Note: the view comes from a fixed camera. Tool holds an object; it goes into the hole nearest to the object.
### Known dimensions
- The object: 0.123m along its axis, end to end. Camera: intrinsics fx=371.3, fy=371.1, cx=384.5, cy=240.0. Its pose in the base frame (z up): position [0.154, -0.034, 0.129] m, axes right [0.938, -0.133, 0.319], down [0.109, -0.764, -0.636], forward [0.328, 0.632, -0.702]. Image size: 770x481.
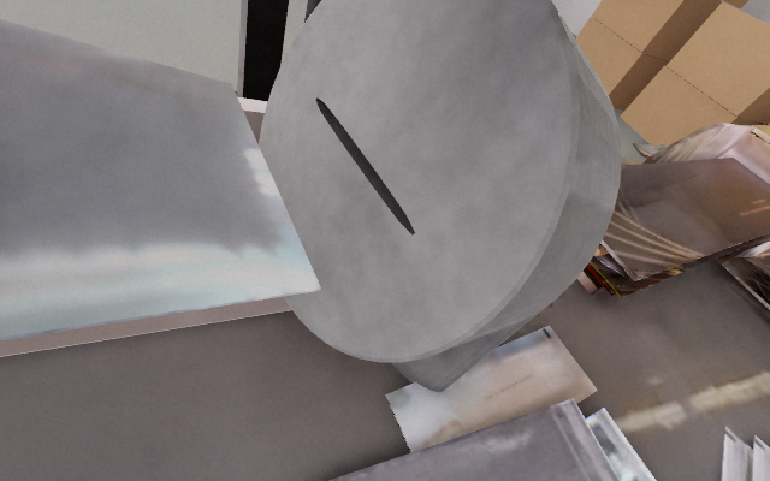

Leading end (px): (269, 172)
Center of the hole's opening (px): (359, 158)
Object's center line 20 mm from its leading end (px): (136, 157)
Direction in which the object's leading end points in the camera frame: [0.69, -0.03, 0.72]
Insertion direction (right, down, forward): [0.65, 0.02, 0.76]
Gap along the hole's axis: 26.1 mm
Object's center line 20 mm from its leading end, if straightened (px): (138, 149)
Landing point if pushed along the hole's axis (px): (370, 190)
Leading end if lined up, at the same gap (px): (258, 131)
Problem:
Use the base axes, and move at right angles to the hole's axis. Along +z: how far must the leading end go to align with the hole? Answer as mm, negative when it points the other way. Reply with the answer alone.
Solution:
2.4
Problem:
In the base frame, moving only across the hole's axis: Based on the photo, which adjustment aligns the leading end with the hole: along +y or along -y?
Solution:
+y
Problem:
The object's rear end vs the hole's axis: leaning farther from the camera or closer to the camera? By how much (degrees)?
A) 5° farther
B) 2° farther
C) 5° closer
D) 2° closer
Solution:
B
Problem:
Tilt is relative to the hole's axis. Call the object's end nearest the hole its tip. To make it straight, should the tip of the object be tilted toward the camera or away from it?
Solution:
The tip should be tilted 2° away from the camera.
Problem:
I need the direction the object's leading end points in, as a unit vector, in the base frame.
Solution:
[0.88, 0.39, -0.27]
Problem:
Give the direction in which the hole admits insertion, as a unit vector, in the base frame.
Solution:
[0.86, 0.38, -0.33]
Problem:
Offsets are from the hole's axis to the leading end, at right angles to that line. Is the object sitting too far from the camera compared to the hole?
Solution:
No
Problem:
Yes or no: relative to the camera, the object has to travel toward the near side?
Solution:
No
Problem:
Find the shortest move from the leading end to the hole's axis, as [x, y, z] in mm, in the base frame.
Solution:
[-2.7, 8.2, 2.4]
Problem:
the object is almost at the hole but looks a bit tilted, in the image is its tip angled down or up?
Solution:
its tip is angled up.
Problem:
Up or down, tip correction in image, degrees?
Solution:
Down 4°
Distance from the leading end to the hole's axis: 9.0 mm
